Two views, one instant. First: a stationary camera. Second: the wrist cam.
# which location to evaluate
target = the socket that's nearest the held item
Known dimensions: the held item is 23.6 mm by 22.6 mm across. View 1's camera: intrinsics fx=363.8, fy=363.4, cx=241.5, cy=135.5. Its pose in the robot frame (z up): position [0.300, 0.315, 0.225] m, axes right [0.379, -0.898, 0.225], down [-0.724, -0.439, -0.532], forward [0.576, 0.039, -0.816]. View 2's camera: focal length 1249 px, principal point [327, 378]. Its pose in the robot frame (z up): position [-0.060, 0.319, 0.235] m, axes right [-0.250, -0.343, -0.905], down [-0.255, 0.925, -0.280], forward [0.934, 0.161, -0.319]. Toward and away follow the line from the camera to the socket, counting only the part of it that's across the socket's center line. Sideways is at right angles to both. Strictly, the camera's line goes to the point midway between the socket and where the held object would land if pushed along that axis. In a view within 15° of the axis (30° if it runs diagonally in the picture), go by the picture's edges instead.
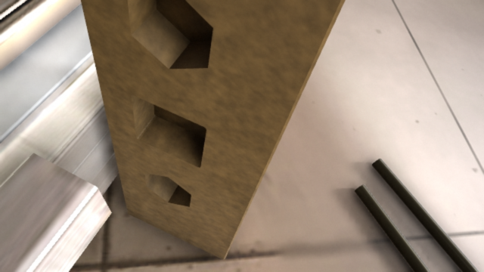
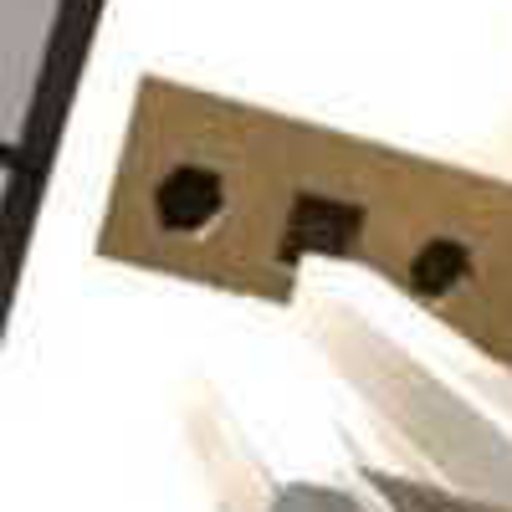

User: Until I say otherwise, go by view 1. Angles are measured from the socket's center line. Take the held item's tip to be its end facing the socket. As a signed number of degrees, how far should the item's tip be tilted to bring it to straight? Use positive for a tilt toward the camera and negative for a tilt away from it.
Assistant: -5°

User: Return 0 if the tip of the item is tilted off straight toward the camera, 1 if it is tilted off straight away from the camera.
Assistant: 0

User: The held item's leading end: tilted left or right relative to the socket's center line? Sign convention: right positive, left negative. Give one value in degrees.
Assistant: +1

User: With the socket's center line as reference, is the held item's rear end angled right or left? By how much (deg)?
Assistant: left, 1°

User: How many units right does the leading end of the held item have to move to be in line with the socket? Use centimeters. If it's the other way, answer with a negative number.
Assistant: +1.51

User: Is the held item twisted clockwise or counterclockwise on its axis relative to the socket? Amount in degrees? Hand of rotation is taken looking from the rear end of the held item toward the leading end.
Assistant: counterclockwise, 2°
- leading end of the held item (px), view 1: [74, 184]
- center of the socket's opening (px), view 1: [168, 134]
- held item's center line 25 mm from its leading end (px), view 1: [14, 255]
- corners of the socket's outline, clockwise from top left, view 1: [131, 94], [206, 128], [200, 168], [136, 138]
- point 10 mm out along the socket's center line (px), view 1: [154, 154]
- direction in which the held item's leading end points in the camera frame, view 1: [0.44, -0.74, 0.51]
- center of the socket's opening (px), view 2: [320, 238]
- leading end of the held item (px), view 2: [325, 295]
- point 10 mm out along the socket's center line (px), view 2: [327, 242]
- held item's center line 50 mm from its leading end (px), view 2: [376, 339]
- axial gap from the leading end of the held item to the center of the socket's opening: 3.26 cm
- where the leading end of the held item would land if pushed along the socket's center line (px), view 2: [303, 278]
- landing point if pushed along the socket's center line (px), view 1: [131, 114]
